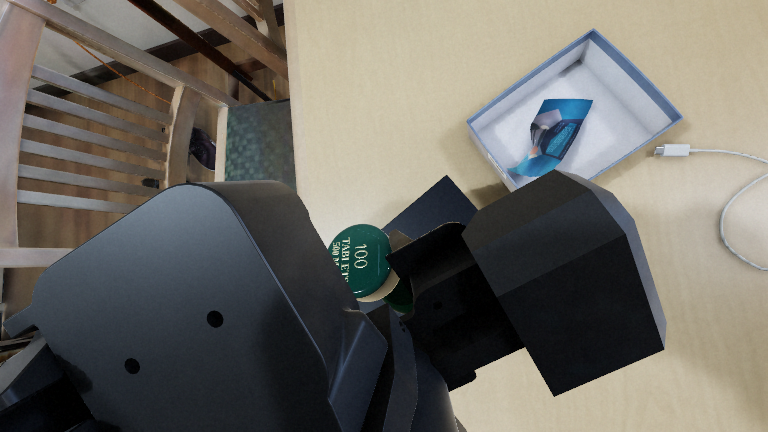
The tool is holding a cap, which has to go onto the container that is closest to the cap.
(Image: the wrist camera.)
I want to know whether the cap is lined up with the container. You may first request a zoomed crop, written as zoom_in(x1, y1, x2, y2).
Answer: zoom_in(280, 190, 430, 340)
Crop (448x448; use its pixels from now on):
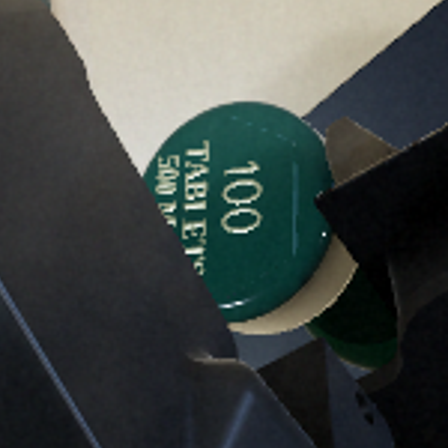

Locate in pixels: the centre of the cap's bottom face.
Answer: (268, 228)

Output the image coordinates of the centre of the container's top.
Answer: (361, 270)

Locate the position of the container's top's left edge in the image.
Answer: (291, 269)

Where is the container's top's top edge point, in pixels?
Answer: (360, 197)

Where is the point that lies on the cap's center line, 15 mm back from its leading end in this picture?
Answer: (233, 209)

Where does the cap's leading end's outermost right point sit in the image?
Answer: (367, 226)

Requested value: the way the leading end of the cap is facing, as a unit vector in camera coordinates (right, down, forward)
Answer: [0.37, 0.34, 0.86]

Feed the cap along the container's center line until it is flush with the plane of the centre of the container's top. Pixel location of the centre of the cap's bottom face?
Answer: (313, 224)

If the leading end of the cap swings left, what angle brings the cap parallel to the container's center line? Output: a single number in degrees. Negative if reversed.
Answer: 6.6

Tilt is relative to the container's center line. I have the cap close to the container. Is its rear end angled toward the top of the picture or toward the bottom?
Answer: Top

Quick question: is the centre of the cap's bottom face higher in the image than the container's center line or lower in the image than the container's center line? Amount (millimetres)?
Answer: Higher, 10 mm

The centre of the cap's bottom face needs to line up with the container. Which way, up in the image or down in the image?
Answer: Down
